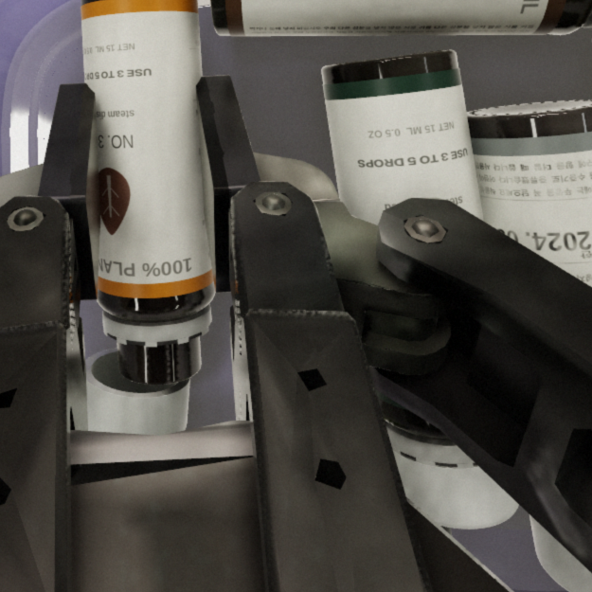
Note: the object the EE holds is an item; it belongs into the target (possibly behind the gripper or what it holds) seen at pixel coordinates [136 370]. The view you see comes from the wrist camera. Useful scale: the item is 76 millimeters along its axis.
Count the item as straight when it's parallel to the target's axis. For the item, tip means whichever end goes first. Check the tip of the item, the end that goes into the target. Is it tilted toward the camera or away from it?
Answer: Toward the camera
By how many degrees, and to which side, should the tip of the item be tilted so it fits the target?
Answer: 7° to the left
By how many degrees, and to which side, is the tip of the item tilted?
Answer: 7° to the right
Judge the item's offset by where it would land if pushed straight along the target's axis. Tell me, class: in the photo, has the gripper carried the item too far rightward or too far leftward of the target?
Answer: It has carried it too far rightward.
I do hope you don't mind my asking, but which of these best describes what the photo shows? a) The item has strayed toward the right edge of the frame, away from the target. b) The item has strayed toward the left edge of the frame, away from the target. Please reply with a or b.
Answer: a
